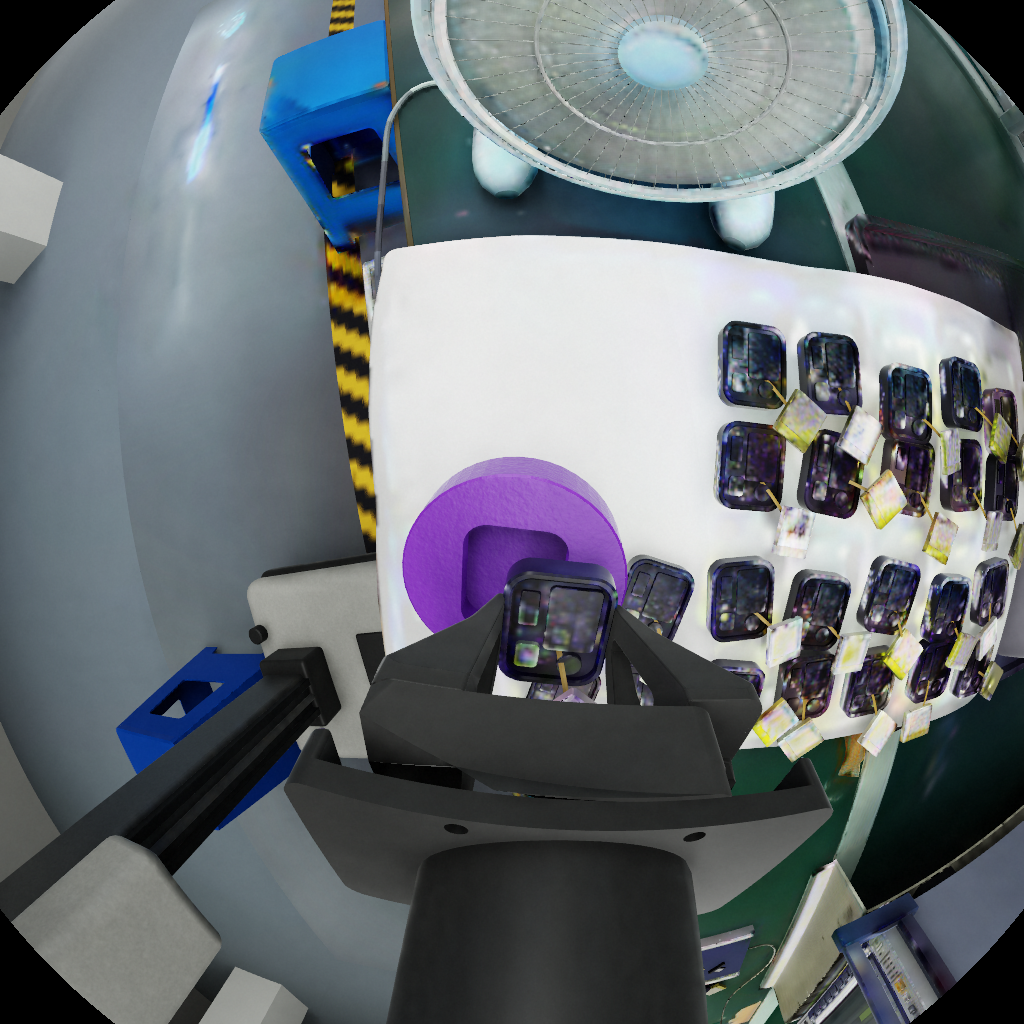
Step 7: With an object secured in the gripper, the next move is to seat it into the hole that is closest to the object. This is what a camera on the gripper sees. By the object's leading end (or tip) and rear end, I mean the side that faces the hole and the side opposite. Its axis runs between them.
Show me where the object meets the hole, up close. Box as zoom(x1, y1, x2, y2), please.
zoom(370, 400, 750, 780)
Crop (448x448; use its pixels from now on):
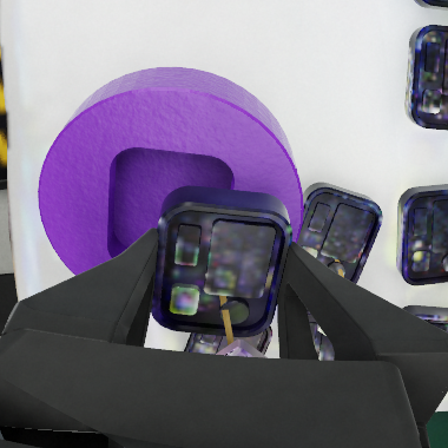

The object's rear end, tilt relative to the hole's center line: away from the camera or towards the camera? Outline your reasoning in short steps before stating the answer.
If it were straight, the object would be seen about 36° from end-on
It's seen about 33° from end-on
Its rear end leans 36 - 33 = 3° towards the camera, so its leading end points away from the camera
Answer: Towards

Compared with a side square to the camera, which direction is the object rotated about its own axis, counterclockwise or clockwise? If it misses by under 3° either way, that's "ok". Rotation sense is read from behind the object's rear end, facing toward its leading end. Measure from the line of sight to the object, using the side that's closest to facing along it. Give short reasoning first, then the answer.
Across its leading end, its midline runs from (157, 248) to (278, 260)
Square to the camera, that would run from (157, 255) to (279, 253)
So it's rolled about 8° clockwise
Answer: Clockwise

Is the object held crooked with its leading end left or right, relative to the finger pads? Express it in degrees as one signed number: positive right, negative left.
0

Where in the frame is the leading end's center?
(218, 254)

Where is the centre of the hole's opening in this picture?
(167, 217)

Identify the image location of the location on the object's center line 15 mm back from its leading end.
(218, 281)

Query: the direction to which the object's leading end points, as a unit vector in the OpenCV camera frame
[0.08, -0.34, 0.94]

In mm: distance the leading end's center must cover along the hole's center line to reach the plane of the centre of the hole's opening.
17.4 mm

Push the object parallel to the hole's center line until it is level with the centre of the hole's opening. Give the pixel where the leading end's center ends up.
(219, 225)

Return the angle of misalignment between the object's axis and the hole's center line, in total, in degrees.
4

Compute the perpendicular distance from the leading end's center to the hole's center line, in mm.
18.5
